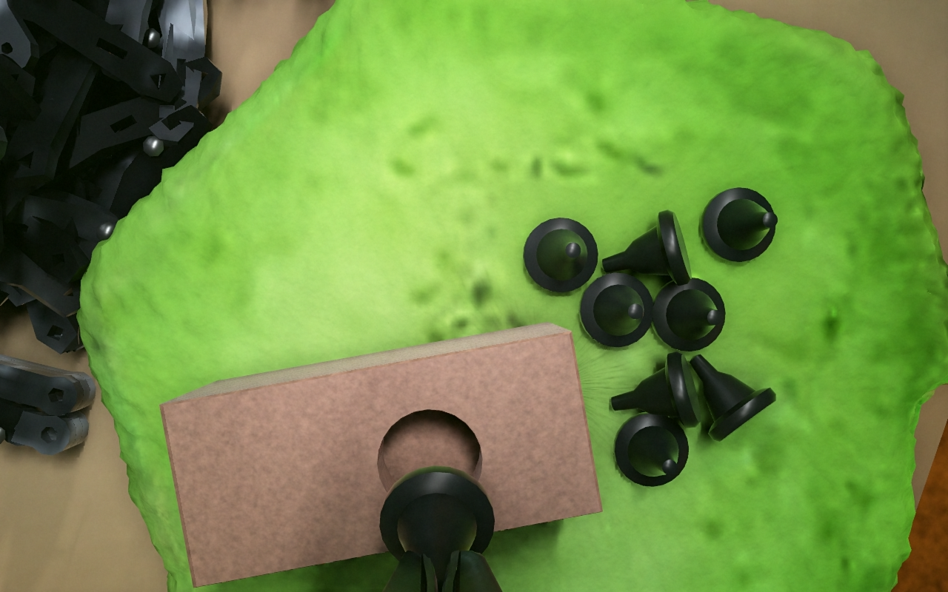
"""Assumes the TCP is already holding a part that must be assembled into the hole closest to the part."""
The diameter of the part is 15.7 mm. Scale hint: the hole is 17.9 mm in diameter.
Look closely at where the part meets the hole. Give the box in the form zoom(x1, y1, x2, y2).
zoom(290, 302, 580, 592)
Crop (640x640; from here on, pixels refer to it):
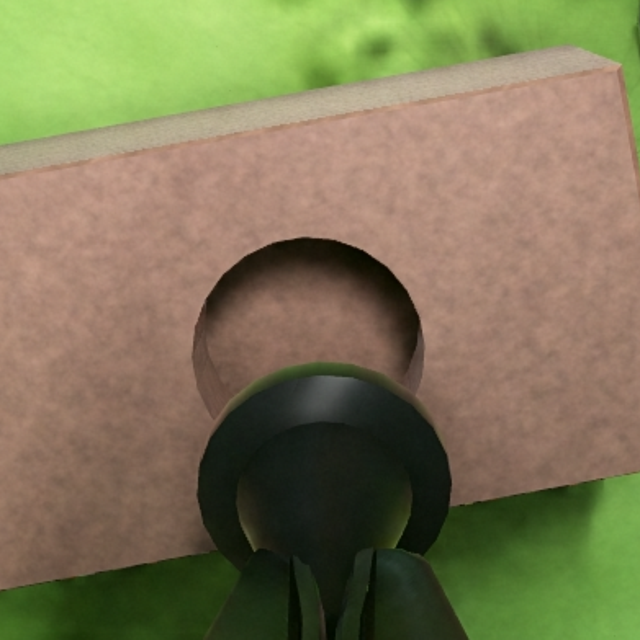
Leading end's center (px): (325, 465)
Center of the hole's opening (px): (308, 352)
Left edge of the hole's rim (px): (191, 353)
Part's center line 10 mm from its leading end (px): (322, 561)
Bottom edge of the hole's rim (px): (308, 468)
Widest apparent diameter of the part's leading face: 249 px
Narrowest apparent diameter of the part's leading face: 218 px
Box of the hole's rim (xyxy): [191, 236, 425, 468]
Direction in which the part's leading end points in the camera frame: [-0.03, -0.27, 0.96]
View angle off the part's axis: 32°
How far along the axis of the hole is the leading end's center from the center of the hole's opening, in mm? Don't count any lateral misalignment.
Unclear when looking along the axis: about 17 to 31 mm. A side view would settle it.
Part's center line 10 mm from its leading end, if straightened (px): (322, 520)
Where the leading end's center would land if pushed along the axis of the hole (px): (330, 375)
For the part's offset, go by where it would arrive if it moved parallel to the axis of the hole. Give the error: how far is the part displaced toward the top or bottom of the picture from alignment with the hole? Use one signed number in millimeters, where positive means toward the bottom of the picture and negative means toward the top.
+1.8 mm
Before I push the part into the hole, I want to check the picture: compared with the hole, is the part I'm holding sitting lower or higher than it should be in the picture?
lower
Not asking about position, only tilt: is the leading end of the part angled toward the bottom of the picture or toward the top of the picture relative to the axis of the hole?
Up
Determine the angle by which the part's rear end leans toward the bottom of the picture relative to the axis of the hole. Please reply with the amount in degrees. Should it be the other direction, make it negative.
15
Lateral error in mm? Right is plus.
1.7 mm
